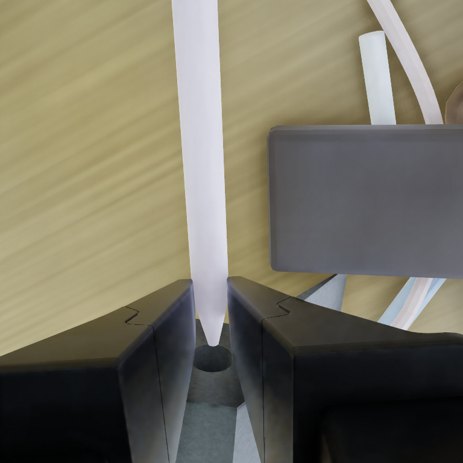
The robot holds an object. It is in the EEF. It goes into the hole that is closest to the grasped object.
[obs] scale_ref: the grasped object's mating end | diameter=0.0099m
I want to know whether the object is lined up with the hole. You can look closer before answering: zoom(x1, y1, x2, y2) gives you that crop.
zoom(170, 230, 320, 380)
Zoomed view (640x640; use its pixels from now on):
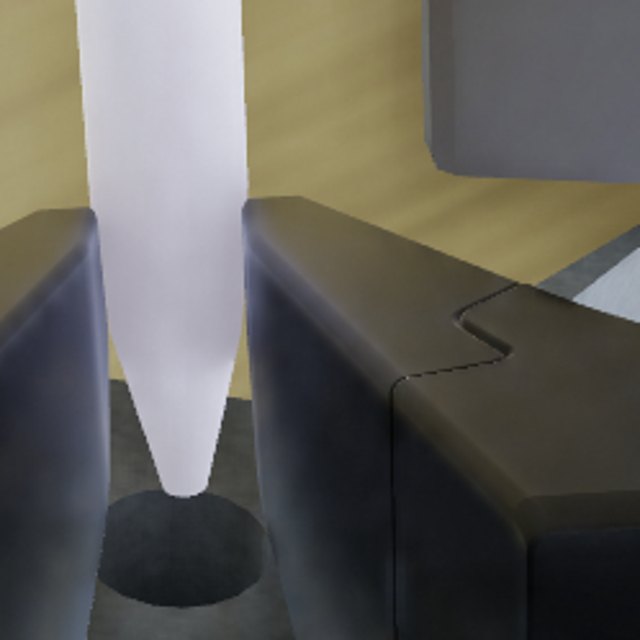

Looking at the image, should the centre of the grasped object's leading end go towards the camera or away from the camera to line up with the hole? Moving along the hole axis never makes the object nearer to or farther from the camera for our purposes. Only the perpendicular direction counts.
towards

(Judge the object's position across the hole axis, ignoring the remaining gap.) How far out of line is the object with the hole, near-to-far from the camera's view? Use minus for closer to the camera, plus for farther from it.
+3.7 mm

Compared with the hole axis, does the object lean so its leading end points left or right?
right

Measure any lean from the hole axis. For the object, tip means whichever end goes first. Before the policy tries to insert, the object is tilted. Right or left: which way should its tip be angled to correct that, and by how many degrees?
Left, 5 degrees

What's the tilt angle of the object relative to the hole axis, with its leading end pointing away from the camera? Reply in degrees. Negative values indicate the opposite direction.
-2

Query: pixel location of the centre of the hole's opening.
(177, 545)

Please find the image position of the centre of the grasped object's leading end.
(184, 483)

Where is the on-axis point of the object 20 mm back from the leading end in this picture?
(170, 218)

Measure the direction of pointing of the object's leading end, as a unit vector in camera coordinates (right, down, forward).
[0.03, 0.92, 0.39]

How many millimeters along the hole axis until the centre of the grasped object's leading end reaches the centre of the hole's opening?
2.2 mm

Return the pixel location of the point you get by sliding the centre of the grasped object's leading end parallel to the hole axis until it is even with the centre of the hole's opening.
(183, 510)
